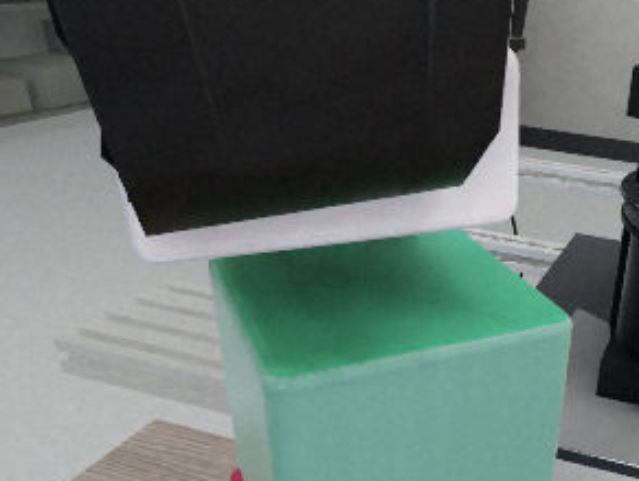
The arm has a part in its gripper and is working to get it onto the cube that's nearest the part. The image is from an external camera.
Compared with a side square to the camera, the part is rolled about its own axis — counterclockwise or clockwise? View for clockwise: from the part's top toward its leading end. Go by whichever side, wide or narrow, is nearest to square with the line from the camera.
Counterclockwise
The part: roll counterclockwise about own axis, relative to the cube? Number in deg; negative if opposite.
-1
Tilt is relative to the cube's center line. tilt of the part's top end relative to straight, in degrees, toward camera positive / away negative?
-6°
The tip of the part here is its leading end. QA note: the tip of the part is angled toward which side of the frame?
Right
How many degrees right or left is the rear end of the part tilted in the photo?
2° left.
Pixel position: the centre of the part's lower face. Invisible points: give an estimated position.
[309, 207]
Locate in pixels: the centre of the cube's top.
[383, 281]
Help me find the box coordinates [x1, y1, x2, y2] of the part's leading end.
[124, 170, 521, 271]
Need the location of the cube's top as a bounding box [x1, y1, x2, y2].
[203, 219, 582, 384]
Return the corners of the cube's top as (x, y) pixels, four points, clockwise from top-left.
[203, 248], [456, 219], [582, 318], [262, 384]
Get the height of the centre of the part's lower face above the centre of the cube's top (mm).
7.8 mm
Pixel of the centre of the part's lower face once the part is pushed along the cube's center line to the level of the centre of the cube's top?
[315, 281]
